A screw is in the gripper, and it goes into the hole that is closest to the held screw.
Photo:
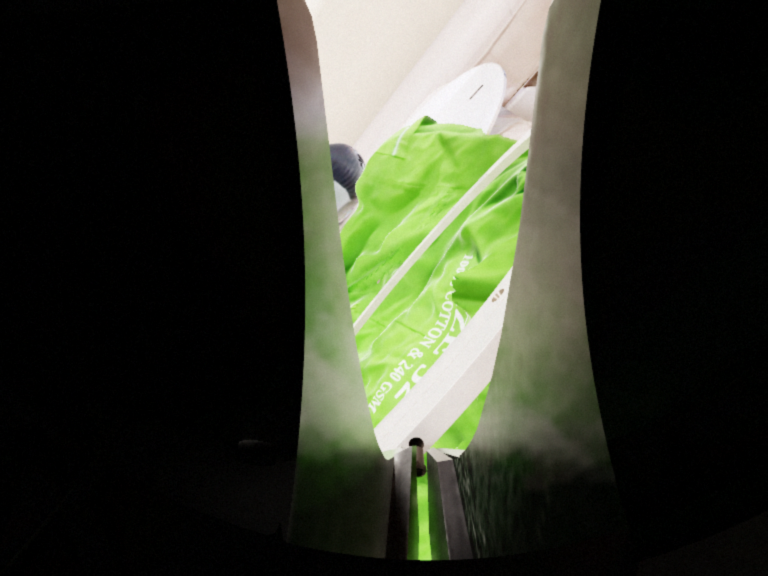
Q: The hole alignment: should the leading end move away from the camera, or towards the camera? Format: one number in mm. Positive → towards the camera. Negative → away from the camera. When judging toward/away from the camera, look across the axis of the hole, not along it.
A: +0.8
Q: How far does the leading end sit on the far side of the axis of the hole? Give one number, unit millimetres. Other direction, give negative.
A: +0.8
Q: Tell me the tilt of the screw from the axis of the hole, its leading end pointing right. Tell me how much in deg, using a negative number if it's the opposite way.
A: -1
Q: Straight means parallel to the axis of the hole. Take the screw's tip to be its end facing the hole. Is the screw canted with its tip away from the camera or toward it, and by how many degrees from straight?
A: Tip toward the camera, 22°
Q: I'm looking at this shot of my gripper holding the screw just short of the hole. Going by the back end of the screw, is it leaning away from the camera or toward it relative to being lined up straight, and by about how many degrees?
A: Away from the camera, 22°
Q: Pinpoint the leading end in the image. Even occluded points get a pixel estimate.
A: [416, 450]
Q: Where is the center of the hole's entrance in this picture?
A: [416, 444]
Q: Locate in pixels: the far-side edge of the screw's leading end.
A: [416, 455]
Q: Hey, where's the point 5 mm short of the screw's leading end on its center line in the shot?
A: [417, 466]
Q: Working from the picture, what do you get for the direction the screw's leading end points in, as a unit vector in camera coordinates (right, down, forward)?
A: [-0.01, -0.54, 0.84]
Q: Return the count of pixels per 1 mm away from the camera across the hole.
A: 3.1
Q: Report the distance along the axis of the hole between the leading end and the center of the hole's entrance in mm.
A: 2.0 mm
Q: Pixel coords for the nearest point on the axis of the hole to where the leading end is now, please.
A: [416, 448]
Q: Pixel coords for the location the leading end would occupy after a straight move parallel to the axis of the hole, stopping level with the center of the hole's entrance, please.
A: [415, 446]
